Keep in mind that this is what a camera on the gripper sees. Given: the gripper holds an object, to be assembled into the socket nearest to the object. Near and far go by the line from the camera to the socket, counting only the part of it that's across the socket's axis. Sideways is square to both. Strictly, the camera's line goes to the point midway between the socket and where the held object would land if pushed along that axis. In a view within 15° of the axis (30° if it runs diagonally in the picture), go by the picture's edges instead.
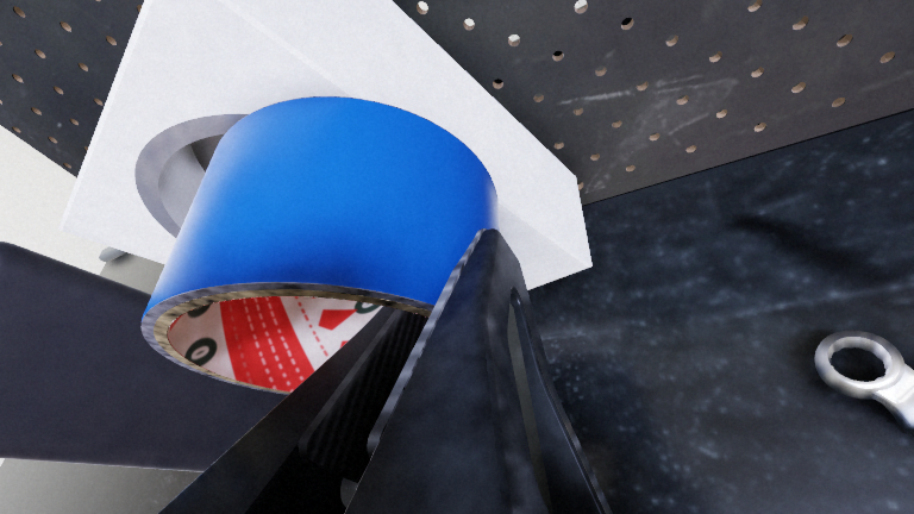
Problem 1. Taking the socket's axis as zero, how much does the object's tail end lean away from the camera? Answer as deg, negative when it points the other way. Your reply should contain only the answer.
-1

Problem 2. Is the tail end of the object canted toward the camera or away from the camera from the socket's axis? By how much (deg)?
Toward, 1°

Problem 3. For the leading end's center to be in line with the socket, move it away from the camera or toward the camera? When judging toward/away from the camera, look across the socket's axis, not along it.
Away

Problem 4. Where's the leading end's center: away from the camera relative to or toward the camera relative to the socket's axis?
Toward

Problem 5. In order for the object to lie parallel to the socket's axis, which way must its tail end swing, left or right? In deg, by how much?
0°

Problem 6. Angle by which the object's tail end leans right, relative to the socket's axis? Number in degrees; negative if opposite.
0
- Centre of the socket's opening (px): (304, 228)
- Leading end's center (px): (363, 210)
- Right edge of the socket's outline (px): (424, 252)
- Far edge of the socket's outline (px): (298, 282)
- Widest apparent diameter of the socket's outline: 276 px
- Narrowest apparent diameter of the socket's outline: 141 px
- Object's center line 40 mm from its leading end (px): (343, 332)
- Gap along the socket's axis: 2.2 mm
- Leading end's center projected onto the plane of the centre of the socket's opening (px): (363, 205)
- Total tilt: 1°
